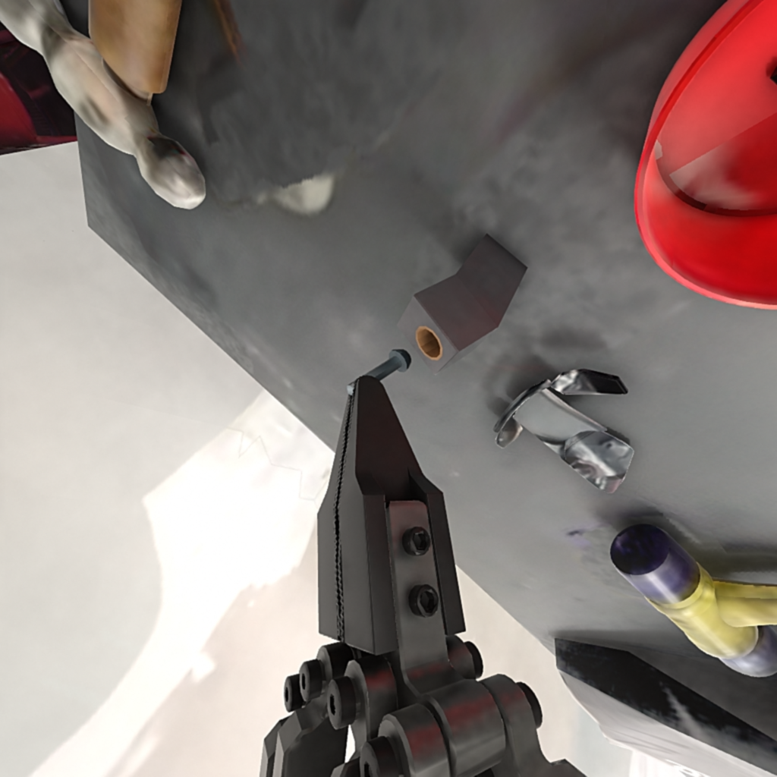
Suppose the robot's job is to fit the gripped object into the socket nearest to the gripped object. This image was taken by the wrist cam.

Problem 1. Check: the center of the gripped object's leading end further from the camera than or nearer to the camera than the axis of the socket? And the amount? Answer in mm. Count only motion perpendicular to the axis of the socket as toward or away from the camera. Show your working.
Leading end at (405, 356), socket at (428, 343)
Gap along the axis ≈ 6.0 mm
Pushed straight in, it lands at (420, 348)
Its miss has a component of 9.7 px further from the camera
Scale that way ≈ 1.84 px/mm
Offset = 9.7 / 1.84 = 5.3 mm
Answer: 5.3 mm further
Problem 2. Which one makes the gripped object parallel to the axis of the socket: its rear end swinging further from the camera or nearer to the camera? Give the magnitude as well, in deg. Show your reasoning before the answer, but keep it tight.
If it were straight, the gripped object would be seen about 59° from end-on
It's seen about 52° from end-on
Its rear end leans 59 - 52 = 7° nearer to the camera, so its leading end points further from the camera
Answer: 7° further
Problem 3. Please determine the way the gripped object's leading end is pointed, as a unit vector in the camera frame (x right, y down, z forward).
[0.69, -0.48, 0.54]
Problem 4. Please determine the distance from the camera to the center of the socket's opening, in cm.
10.6 cm
